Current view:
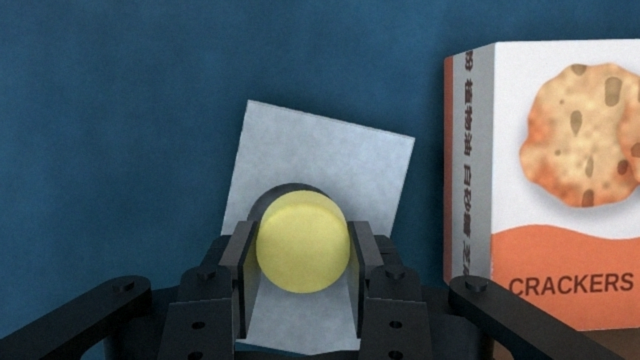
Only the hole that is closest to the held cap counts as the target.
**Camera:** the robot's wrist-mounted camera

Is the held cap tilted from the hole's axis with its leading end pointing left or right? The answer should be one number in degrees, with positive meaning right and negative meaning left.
1
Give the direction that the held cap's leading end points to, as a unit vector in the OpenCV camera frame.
[-0.03, -0.21, 0.98]
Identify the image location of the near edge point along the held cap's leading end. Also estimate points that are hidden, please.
(302, 190)
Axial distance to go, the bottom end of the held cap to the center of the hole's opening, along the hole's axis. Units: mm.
6 mm
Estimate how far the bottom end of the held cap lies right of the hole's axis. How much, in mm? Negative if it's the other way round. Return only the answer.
3
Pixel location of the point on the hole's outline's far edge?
(295, 277)
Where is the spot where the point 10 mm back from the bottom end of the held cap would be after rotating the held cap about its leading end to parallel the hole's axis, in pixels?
(303, 241)
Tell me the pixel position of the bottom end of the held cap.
(303, 232)
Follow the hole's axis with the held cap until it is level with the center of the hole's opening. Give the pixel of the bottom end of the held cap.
(303, 228)
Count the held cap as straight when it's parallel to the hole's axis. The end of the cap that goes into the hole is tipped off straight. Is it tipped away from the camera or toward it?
toward
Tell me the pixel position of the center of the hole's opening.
(294, 230)
